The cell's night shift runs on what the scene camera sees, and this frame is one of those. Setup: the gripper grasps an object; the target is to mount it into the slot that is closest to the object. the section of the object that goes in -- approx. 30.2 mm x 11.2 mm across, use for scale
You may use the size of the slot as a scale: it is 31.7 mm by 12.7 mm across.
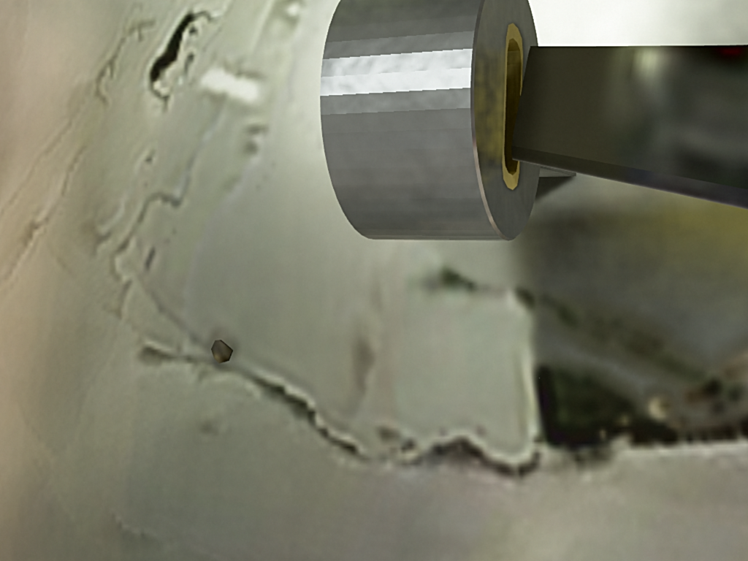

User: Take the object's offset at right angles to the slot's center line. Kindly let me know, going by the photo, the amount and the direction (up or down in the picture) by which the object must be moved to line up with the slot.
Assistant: Down, 0.8 mm
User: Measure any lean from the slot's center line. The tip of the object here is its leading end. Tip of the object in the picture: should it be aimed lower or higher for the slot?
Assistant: lower
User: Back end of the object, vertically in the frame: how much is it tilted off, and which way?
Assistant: 8°, down
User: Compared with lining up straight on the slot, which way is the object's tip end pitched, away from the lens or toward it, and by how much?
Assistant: Toward the lens, 7°
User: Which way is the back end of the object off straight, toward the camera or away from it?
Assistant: Away from the camera, by 7°.
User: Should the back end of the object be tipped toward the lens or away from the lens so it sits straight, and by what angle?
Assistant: Toward the lens, 7°
